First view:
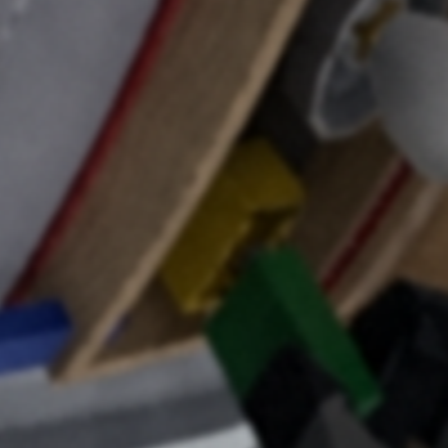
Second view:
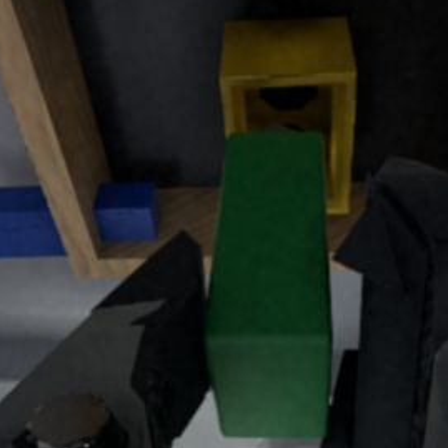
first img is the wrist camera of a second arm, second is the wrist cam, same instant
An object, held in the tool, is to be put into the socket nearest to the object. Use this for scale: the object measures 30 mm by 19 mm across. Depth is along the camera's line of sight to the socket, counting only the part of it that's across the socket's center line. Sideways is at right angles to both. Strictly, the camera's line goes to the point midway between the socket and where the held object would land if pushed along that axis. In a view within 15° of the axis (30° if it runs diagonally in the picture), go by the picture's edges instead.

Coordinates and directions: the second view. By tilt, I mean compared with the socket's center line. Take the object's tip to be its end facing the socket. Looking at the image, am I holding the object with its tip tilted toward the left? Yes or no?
No

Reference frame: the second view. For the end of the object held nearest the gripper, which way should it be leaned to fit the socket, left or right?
right

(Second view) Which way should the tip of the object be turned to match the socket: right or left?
Left

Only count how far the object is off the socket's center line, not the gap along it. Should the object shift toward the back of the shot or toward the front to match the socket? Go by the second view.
Toward the front

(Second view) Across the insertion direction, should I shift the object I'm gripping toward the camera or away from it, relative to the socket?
I should shift it toward the camera.

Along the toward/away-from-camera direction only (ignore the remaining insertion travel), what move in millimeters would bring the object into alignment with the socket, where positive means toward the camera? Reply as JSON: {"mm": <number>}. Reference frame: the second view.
{"mm": 2.1}

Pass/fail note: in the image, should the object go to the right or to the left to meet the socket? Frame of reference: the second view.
To the right

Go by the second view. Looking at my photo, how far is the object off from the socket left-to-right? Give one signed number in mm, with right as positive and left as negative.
-2.8 mm
